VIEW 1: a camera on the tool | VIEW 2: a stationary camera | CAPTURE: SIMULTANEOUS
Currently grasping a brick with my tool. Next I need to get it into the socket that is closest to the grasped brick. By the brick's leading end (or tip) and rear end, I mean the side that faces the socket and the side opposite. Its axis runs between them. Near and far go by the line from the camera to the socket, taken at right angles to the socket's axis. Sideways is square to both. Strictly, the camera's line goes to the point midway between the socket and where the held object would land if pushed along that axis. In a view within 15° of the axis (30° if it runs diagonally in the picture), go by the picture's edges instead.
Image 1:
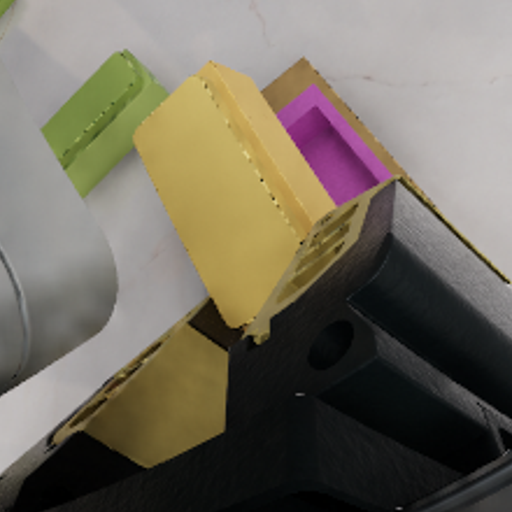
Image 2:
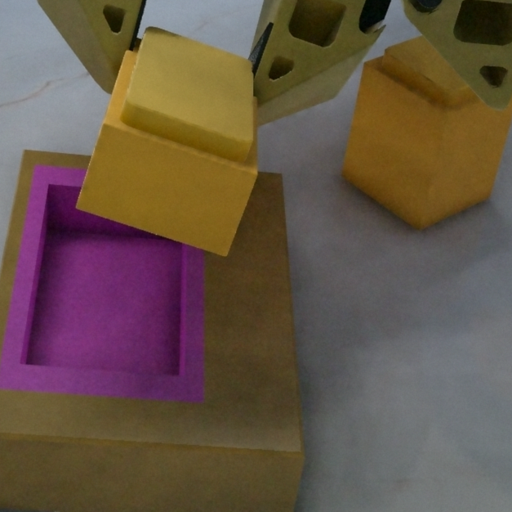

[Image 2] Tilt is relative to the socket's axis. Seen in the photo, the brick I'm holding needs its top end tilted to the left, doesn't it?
Yes
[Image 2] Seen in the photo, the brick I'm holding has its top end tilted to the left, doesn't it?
No
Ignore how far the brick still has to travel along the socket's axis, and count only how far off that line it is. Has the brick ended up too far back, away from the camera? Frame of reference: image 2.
Yes
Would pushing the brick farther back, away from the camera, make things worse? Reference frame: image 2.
Yes
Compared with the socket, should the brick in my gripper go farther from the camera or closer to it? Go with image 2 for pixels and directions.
It should go closer to the camera.
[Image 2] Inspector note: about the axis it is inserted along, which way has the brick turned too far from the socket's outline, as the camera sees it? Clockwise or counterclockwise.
clockwise
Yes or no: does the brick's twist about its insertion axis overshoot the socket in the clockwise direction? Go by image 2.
Yes
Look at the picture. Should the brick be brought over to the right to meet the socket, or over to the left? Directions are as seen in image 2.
left
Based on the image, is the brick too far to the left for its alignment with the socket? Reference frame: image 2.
No
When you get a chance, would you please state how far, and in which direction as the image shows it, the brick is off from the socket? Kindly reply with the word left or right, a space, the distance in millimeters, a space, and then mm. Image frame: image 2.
right 9 mm
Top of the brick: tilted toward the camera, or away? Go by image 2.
Away
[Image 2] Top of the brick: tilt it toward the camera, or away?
Toward
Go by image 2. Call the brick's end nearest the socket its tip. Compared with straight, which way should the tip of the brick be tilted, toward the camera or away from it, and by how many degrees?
Away from the camera, 12°
